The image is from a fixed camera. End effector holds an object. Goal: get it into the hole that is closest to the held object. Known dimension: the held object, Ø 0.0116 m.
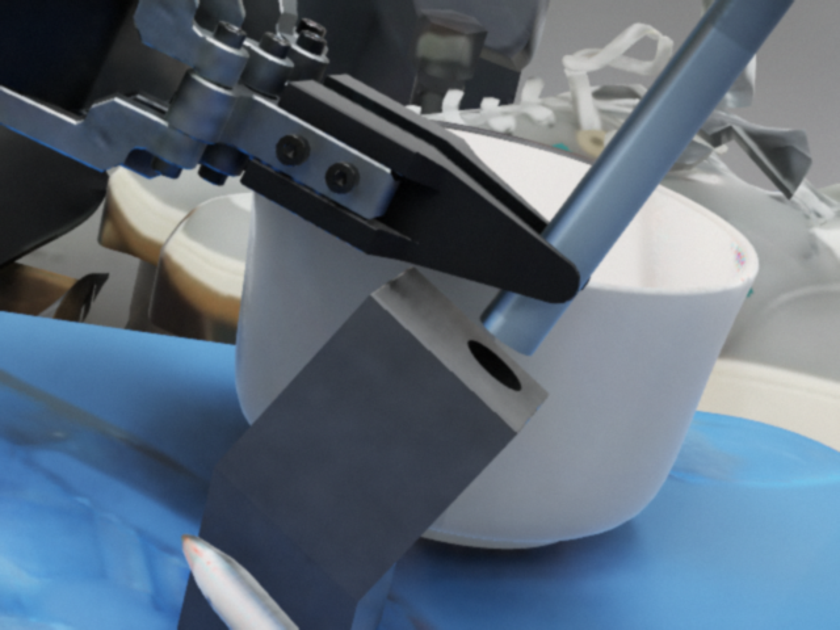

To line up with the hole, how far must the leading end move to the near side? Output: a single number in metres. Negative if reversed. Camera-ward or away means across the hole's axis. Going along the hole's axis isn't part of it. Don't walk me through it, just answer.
0.000
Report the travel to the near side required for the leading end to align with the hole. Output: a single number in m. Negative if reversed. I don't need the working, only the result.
0.000
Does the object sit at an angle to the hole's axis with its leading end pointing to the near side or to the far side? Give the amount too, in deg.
1° to the near side
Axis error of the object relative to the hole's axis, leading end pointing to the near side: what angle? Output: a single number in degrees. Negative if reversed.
1
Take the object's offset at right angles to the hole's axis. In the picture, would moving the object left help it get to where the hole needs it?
No
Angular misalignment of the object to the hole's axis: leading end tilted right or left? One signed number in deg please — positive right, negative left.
6
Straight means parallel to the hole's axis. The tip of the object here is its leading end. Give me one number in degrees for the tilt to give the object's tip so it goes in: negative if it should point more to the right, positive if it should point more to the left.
+6°
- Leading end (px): (506, 335)
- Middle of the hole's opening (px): (494, 365)
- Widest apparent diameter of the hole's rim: 72 px
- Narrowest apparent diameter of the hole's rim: 19 px
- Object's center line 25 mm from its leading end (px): (588, 224)
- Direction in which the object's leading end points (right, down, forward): [-0.57, 0.78, 0.25]
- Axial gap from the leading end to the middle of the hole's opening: 0.005 m
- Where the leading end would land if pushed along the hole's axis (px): (485, 357)
